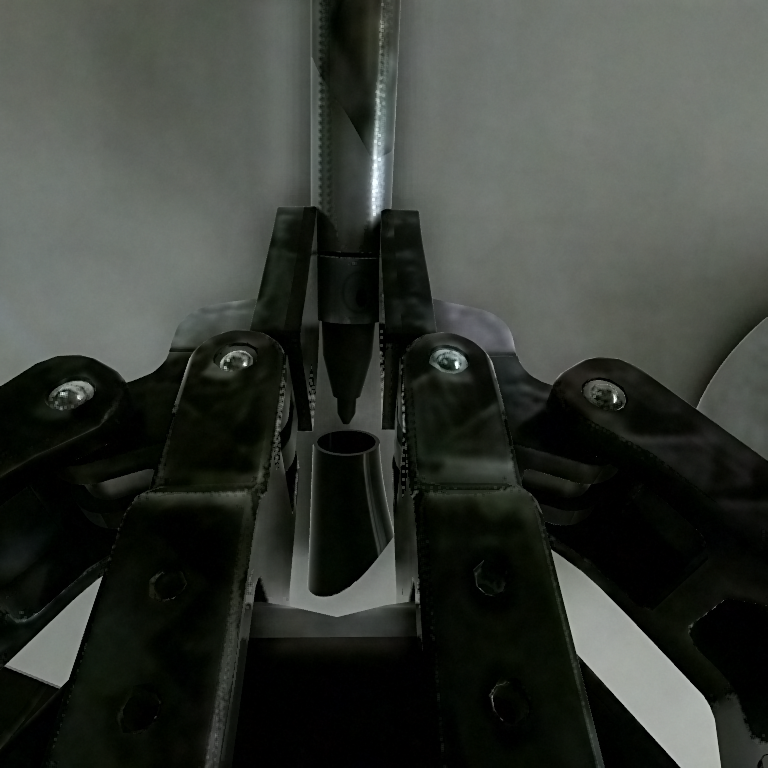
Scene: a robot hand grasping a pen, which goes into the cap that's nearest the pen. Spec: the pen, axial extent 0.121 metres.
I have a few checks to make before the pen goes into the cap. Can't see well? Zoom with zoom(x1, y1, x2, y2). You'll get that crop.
zoom(230, 320, 440, 530)
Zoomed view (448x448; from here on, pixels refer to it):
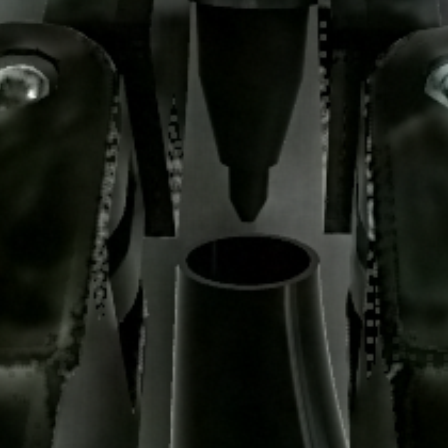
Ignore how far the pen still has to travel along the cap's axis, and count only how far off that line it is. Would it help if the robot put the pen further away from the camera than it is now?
Yes
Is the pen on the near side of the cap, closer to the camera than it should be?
Yes
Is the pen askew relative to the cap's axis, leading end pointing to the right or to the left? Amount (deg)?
left, 1 degree
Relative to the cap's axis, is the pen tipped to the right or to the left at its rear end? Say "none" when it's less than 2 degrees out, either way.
none
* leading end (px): (247, 222)
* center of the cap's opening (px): (248, 259)
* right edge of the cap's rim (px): (310, 259)
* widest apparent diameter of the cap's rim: 124 px
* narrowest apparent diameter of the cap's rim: 49 px
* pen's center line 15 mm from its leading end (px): (251, 80)
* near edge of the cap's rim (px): (248, 285)
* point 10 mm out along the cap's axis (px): (249, 173)
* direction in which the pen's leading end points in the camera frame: [-0.04, 0.95, 0.31]
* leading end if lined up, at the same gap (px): (249, 197)
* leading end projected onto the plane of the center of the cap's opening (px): (247, 288)
